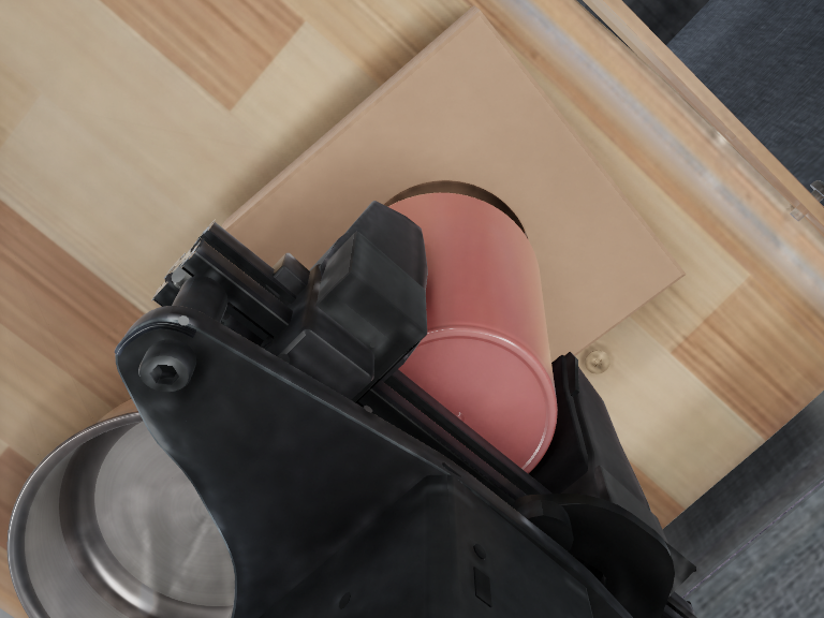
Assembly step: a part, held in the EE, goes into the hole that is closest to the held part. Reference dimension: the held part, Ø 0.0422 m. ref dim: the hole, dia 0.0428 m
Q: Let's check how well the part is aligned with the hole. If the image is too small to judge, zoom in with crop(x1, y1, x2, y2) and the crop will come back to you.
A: crop(140, 50, 620, 530)
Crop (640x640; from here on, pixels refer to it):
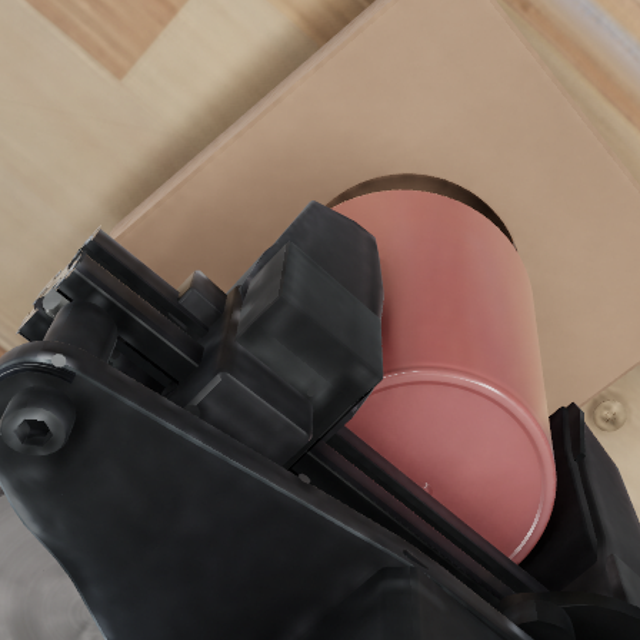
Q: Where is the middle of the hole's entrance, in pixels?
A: (406, 288)
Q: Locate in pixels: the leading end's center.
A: (399, 318)
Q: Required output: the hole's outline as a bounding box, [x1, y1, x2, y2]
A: [290, 174, 522, 396]
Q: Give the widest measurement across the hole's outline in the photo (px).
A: 233 px
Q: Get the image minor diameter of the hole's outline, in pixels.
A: 222 px
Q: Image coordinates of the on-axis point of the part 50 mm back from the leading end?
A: (420, 480)
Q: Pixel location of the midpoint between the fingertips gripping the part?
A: (417, 370)
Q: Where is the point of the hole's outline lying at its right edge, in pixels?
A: (522, 280)
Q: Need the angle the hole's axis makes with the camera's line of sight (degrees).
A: 17 degrees
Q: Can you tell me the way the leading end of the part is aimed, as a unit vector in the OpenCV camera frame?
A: [-0.03, -0.41, 0.91]
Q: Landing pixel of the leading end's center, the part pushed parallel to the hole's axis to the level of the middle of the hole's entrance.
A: (396, 257)
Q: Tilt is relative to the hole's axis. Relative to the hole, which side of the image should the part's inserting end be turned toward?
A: Right
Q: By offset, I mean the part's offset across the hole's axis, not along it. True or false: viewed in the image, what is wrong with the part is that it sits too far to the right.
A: False
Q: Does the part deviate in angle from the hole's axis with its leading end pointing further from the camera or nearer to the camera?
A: Nearer
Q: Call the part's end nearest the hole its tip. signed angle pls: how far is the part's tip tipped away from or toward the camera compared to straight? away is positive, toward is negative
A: -5°
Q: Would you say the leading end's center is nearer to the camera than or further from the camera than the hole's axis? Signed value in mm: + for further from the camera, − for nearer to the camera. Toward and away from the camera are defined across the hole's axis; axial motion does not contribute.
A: -6.1
